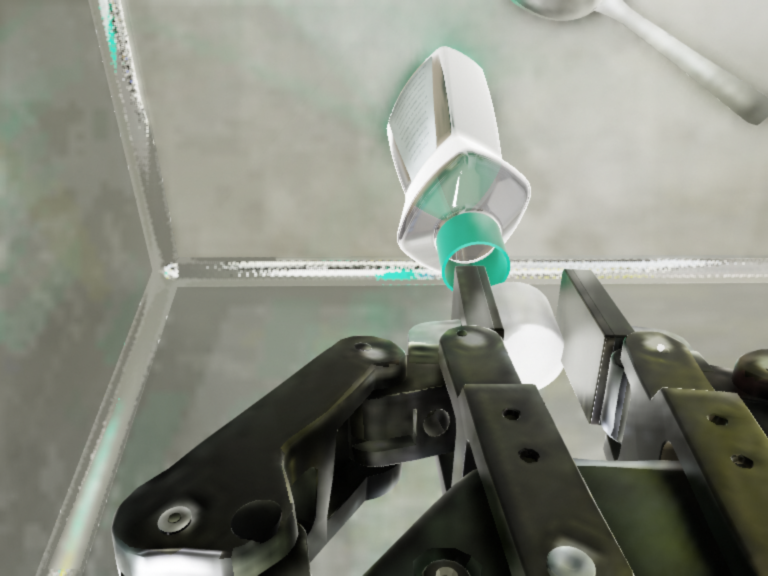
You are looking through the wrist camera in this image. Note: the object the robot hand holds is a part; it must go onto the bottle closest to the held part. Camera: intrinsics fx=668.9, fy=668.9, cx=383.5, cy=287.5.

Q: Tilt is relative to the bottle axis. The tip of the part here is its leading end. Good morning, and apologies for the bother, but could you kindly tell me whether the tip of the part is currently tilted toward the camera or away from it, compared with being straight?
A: Away

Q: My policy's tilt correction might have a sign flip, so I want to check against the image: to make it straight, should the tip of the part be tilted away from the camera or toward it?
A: The tip should be tilted toward the camera.

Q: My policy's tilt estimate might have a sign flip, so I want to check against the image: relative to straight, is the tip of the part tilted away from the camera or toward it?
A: The tip is tilted away from the camera.

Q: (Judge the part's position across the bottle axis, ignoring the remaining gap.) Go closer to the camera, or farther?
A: Closer.

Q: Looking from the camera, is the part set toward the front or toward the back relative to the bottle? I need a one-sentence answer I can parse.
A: It is set toward the back.

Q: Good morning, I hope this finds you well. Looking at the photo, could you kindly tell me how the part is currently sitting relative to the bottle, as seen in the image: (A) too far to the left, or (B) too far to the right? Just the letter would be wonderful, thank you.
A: B
